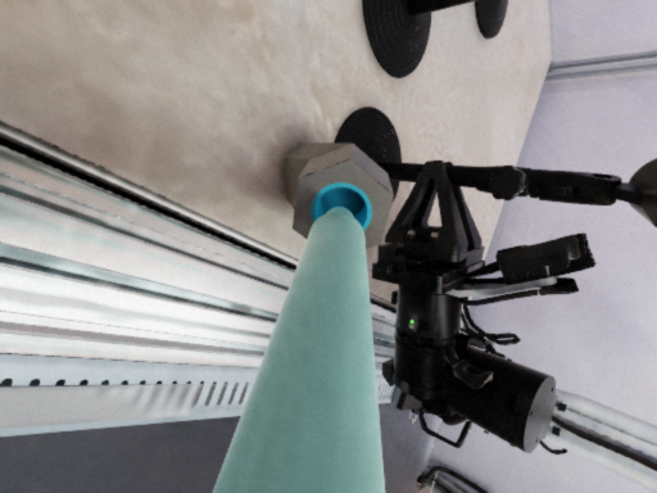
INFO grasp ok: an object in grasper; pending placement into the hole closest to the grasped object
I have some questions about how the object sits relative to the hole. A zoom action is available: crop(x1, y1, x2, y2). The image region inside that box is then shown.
crop(240, 120, 450, 330)
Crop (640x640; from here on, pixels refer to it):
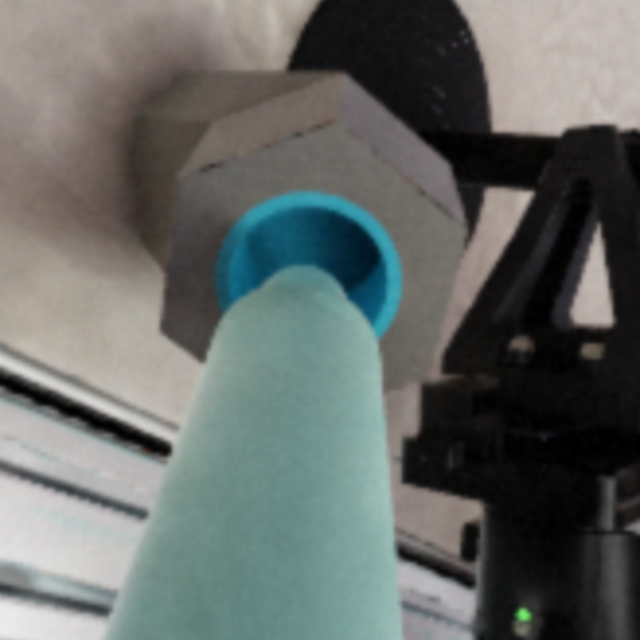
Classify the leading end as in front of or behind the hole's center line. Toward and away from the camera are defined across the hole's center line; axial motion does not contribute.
Behind
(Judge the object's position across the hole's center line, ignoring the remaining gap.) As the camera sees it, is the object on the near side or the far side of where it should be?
the far side
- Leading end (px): (302, 304)
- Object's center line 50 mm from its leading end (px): (285, 423)
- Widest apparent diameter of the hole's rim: 159 px
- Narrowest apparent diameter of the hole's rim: 148 px
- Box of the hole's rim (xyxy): [228, 206, 387, 355]
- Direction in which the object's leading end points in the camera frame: [0.08, -0.44, 0.89]
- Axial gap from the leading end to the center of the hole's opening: 1.8 mm
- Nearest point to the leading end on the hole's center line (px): (307, 286)
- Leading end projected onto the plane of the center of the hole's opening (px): (303, 300)
